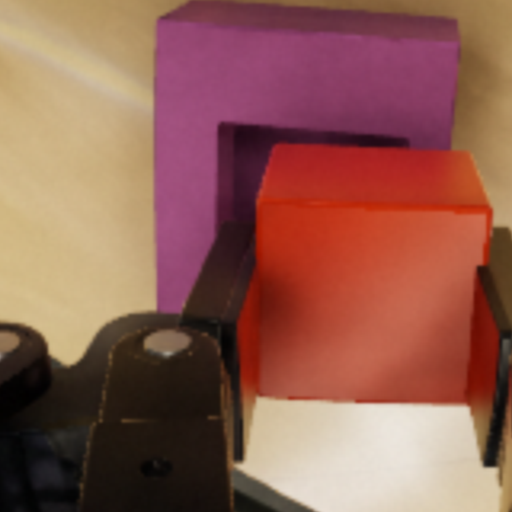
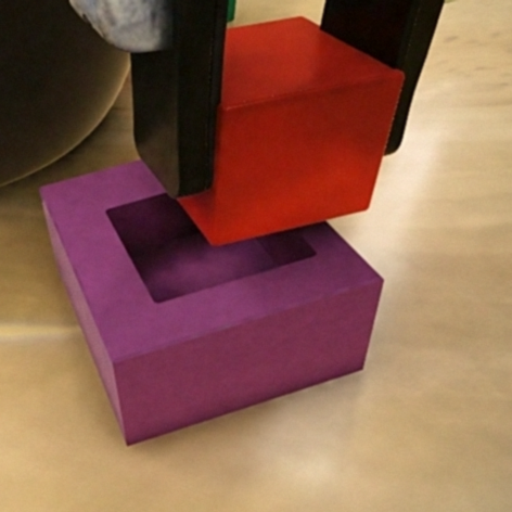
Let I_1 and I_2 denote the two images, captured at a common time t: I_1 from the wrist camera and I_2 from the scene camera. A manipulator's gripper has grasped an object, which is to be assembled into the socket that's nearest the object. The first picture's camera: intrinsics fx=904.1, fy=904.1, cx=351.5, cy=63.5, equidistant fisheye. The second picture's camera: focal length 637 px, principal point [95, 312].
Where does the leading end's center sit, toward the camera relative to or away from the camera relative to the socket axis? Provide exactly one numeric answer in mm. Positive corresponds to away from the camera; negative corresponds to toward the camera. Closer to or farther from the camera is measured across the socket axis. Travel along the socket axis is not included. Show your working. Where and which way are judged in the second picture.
The second picture: leading end at [252, 187], socket at [203, 230]
The first picture: leading end at [367, 237], socket at [307, 219]
Let g be the gap along the axis, d the offset away from the second picture's camera, and s the offset to the right in the second picture
s ≈ 9.9 mm
In the second picture it looks 8.4 mm out along the axis: 0.79 g + 0.61 d - 0.03 s = 8.4
In the first picture it looks -0.6 mm out along the axis: 0.4 g - 0.91 d + 0.14 s = -0.6
Solving: g = 7.0 mm, d = 5.2 mm
Final answer: 5.2
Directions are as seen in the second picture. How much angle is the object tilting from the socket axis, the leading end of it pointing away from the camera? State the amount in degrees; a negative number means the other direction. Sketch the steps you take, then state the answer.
Leading end at [252, 187]
20 mm back along its center line: [264, 92]
If it were straight, that would be at [256, 94]
The difference has a component of 2.4 px away from the camera
At about 2.53 px/mm, that's 2.4 / 2.53 = 0.9 mm
Its back end leans asin(0.9 / 20) = 3° that way, so its leading end points toward the camera
Final answer: -3
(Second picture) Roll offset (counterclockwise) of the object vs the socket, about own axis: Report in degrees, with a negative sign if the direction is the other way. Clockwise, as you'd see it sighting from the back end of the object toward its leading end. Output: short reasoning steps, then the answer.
Across its leading end, its midline runs from [177, 203] to [323, 171]
Matched to the socket, that would run from [177, 202] to [324, 172]
So it's rolled about 1° counterclockwise
Final answer: 1
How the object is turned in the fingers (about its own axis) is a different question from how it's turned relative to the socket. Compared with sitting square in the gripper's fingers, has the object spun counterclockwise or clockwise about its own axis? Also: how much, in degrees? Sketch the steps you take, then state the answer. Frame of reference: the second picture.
Across its leading end, its midline runs from [177, 203] to [323, 171]
Square in the fingers, that would run from [177, 203] to [323, 171]
So it's rolled about 0°
Final answer: 0 degrees
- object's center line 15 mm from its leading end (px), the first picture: [368, 275]
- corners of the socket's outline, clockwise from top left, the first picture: [217, 120], [410, 137], [394, 312], [215, 292]
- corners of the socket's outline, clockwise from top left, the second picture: [104, 209], [242, 170], [319, 254], [155, 304]
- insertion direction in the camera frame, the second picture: [0.14, 0.71, 0.69]
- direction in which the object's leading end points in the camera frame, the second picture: [0.06, 0.74, 0.67]
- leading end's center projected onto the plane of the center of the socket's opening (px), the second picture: [251, 214]
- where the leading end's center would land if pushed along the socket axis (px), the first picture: [370, 222]
